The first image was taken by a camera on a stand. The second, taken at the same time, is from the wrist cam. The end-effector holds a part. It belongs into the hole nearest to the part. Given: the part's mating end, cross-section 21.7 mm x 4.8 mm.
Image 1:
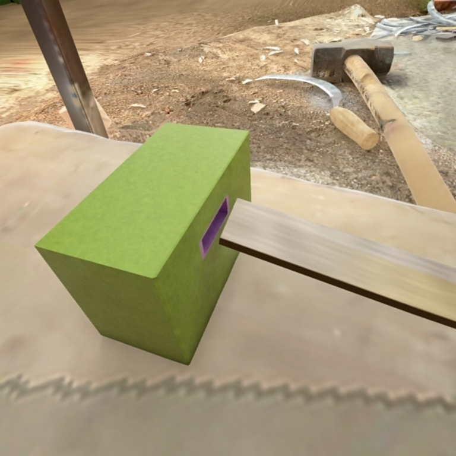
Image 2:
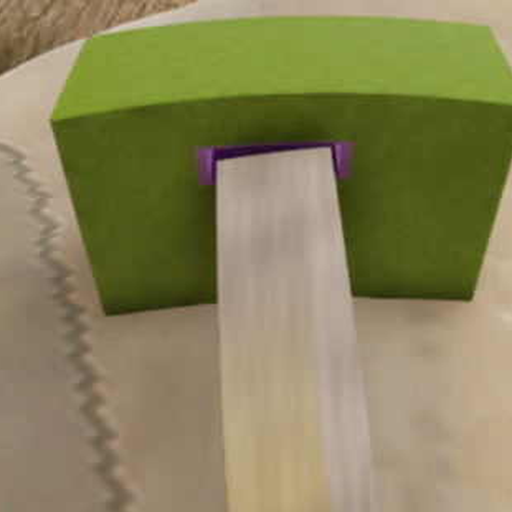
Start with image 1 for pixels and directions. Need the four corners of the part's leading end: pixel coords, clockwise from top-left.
[237, 197], [235, 205], [218, 244], [219, 237]
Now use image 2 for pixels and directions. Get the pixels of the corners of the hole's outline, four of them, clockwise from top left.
[206, 149], [341, 144], [338, 176], [209, 182]
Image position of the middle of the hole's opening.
[273, 162]
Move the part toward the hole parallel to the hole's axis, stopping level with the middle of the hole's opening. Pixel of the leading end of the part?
[274, 146]
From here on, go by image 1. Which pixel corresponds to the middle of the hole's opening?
[215, 225]
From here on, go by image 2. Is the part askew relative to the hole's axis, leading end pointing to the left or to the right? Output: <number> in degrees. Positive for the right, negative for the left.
-2
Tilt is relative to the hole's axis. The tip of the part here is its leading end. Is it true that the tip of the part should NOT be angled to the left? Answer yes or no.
yes
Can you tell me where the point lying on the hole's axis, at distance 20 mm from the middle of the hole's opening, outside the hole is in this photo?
[273, 215]
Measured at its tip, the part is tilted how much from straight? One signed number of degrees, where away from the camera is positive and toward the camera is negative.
-13°
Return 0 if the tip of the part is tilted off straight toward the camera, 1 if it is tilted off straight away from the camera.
0
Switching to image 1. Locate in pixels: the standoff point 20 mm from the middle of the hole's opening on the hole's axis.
[264, 235]
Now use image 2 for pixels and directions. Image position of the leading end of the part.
[274, 159]
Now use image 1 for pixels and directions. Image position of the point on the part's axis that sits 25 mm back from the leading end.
[290, 241]
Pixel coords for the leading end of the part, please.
[228, 220]
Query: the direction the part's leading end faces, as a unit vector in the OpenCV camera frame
[-0.94, -0.32, 0.10]
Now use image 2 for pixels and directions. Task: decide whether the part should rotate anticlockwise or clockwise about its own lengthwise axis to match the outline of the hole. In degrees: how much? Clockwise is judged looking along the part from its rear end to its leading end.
5 degrees clockwise
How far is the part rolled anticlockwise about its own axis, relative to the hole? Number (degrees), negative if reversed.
5
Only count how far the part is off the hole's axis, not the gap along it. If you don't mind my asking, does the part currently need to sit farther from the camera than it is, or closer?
farther
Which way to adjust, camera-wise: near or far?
Far.
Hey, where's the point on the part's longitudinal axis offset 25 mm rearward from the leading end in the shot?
[280, 253]
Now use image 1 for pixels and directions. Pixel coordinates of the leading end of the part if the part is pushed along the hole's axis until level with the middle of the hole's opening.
[215, 217]
